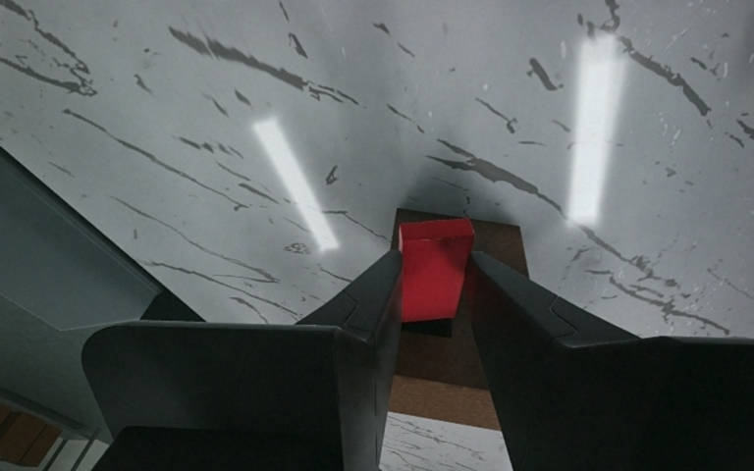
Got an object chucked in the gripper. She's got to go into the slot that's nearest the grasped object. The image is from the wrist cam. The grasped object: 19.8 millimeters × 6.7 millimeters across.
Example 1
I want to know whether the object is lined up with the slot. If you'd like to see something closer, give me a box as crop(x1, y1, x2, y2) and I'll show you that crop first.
crop(310, 200, 500, 390)
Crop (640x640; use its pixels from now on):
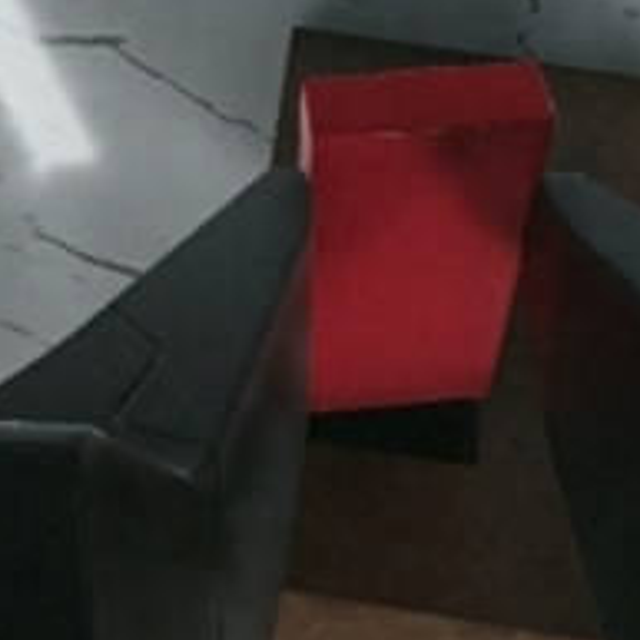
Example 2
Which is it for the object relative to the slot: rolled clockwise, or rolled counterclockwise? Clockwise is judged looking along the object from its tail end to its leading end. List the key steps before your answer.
Across its leading end, its midline runs from (297, 387) to (481, 370)
Matched to the slot, that would run from (297, 368) to (484, 389)
So it's rolled about 13° counterclockwise
Final answer: Counterclockwise
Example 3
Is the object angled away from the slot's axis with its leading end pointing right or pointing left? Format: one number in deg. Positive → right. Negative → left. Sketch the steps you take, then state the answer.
Leading end at (389, 379)
30 mm back along its center line: (413, 202)
If it were straight, that would be at (444, 190)
The difference has a component of 26.3 px left
At about 11.43 px/mm, that's 26.3 / 11.43 = 2.3 mm
Its tail end leans asin(2.3 / 30) = 4° that way, so its leading end points right
Final answer: +4
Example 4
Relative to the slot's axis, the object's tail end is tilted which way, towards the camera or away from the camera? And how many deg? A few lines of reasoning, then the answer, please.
If it were straight, the object would be seen about 35° from end-on
It's seen about 31° from end-on
Its tail end leans 35 - 31 = 4° towards the camera, so its leading end points away from the camera
Final answer: Towards, 4°
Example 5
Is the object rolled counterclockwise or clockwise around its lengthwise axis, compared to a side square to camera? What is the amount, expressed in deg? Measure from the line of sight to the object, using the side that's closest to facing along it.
Counterclockwise, 17°
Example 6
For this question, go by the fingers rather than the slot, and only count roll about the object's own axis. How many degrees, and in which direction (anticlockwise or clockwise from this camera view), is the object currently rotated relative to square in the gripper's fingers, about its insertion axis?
8°, anticlockwise
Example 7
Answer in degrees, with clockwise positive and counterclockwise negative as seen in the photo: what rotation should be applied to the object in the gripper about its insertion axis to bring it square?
+8°
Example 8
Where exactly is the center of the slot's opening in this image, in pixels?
(379, 417)
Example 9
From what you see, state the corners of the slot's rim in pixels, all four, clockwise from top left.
(286, 369), (477, 400), (477, 467), (278, 434)
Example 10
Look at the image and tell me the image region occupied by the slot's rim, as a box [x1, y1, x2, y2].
[278, 369, 477, 467]
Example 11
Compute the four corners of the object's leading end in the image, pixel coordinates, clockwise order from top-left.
(293, 360), (474, 343), (489, 398), (301, 416)
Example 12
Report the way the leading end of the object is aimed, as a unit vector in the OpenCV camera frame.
[0.03, 0.67, 0.74]
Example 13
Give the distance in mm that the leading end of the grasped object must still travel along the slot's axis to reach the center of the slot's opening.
6.5 mm
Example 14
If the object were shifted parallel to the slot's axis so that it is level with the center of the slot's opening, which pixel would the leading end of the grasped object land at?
(380, 412)
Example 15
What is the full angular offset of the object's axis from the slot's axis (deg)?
6°
